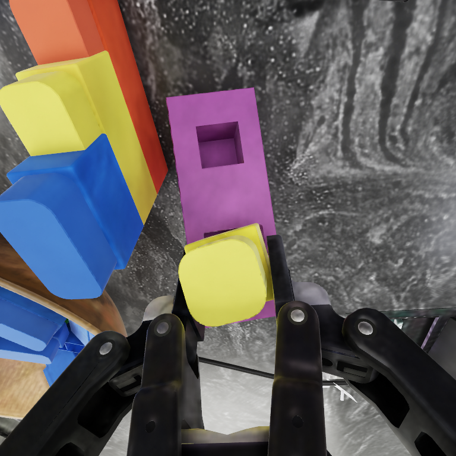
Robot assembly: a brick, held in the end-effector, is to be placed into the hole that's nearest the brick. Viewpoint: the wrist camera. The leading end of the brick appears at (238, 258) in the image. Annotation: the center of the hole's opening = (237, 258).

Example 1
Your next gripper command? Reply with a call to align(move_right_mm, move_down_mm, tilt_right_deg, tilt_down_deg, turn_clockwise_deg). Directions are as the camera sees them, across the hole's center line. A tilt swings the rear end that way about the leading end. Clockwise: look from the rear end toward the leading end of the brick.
align(-0.1, 0.6, 12, -4, 8)
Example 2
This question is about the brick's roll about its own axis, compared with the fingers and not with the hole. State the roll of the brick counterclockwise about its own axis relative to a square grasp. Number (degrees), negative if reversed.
9
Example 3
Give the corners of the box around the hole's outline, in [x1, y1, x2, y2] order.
[202, 223, 271, 293]
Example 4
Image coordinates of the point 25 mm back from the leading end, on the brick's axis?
(232, 266)
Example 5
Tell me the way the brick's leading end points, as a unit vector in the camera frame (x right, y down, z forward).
[0.14, -0.04, 0.99]
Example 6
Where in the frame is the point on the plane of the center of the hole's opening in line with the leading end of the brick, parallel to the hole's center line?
(237, 257)
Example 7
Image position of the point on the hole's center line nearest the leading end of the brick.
(238, 259)
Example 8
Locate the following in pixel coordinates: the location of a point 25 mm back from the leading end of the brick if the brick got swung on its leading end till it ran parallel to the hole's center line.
(243, 262)
